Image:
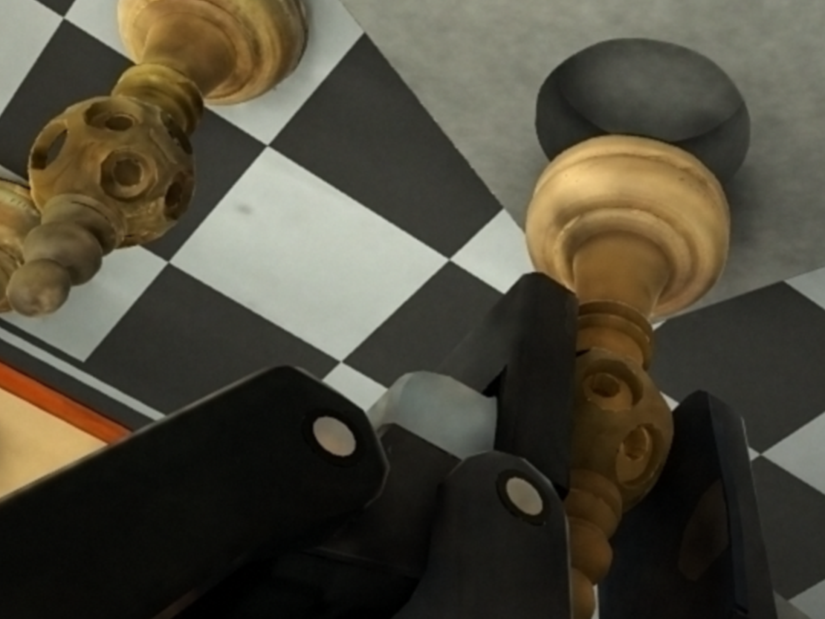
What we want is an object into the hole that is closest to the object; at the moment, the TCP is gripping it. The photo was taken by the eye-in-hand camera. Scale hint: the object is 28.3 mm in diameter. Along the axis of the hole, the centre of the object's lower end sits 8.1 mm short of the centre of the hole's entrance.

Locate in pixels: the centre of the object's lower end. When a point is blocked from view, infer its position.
(632, 209)

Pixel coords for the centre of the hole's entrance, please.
(641, 128)

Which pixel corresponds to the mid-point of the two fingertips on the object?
(583, 396)

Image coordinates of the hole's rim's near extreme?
(654, 38)

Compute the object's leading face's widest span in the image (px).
196 px

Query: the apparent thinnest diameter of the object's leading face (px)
147 px

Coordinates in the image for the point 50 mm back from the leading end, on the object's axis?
(587, 493)

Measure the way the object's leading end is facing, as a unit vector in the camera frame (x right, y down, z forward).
[0.10, -0.59, 0.80]

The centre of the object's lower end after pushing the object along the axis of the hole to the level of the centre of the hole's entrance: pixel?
(637, 173)

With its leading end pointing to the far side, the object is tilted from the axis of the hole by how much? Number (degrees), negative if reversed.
1

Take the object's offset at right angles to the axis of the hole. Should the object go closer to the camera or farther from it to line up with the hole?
Closer
